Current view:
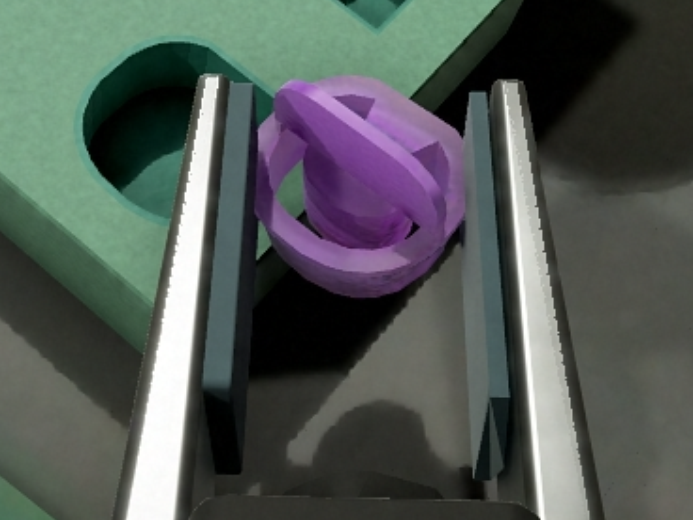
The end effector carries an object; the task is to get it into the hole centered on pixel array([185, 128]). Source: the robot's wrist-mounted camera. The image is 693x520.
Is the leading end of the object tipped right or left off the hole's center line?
right
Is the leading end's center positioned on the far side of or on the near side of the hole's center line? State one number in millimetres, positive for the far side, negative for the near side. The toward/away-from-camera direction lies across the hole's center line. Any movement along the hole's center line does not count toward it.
-12.5
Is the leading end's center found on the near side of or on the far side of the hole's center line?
near side
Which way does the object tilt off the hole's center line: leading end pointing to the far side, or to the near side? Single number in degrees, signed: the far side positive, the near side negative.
-2
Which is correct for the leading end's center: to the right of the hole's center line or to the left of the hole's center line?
right
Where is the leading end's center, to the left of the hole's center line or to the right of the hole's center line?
right
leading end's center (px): [357, 211]
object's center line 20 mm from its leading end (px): [360, 135]
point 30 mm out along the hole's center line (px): [196, 19]
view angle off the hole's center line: 28°
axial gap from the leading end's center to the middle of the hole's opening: 11.8 mm
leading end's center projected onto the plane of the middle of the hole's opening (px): [344, 244]
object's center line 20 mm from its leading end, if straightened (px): [384, 145]
